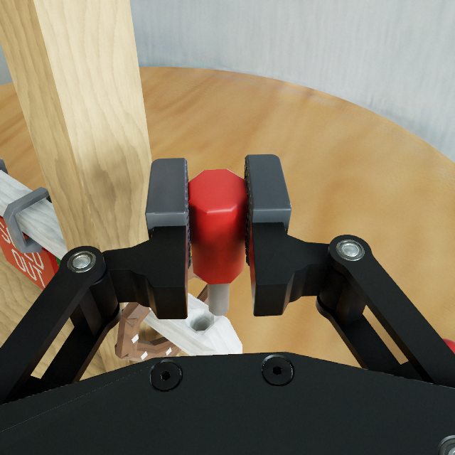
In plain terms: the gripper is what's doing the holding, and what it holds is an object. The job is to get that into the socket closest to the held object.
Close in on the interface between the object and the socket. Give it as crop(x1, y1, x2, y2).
crop(100, 180, 310, 390)
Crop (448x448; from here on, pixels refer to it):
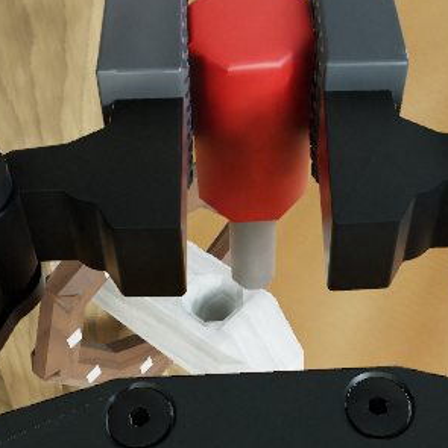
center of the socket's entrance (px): (212, 298)
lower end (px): (252, 282)
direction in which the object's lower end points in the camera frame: [-0.01, 0.61, 0.79]
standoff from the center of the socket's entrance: 12.9 mm
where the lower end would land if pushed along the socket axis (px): (255, 337)

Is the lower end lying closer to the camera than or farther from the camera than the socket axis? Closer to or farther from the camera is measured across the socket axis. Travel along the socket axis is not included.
closer

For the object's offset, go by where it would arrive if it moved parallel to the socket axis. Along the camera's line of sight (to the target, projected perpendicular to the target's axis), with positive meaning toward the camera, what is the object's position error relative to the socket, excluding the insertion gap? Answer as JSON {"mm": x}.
{"mm": 8.0}

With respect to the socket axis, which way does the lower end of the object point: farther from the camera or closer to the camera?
farther

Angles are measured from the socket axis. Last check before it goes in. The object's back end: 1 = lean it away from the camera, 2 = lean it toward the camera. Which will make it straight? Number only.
1

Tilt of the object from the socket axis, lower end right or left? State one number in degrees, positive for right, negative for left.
-0.5

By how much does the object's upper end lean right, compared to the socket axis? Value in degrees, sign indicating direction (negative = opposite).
0.5
